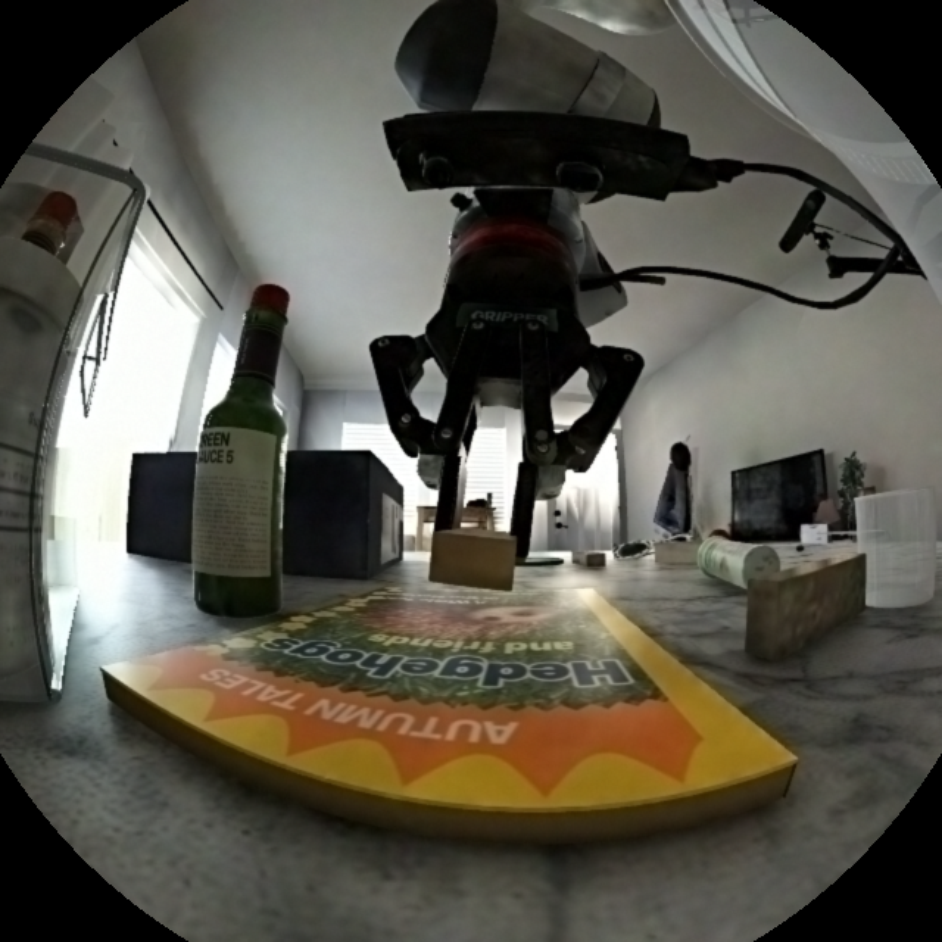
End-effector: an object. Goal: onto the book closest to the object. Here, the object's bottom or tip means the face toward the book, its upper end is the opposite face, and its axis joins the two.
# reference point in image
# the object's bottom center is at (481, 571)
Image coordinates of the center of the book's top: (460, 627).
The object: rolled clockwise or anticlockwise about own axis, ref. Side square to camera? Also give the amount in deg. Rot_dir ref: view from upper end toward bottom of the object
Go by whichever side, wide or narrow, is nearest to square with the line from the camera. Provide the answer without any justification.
5° clockwise

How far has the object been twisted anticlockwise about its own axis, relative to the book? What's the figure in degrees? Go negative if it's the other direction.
2

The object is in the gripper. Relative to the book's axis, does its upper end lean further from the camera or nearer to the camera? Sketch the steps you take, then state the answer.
If it were straight, the object would be seen about 84° from end-on
It's seen about 82° from end-on
Its upper end leans 84 - 82 = 2° nearer to the camera, so its bottom points further from the camera
Answer: nearer

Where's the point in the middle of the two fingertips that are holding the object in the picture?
(481, 555)

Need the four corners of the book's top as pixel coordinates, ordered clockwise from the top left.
(98, 666), (388, 585), (594, 588), (800, 759)

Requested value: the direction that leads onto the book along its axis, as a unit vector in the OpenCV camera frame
[0.00, 0.99, -0.16]

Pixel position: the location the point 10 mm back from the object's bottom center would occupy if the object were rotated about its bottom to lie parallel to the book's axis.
(481, 546)

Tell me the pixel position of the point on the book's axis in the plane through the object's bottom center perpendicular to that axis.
(460, 574)

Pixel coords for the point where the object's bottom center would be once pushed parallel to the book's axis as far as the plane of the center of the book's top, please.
(481, 621)
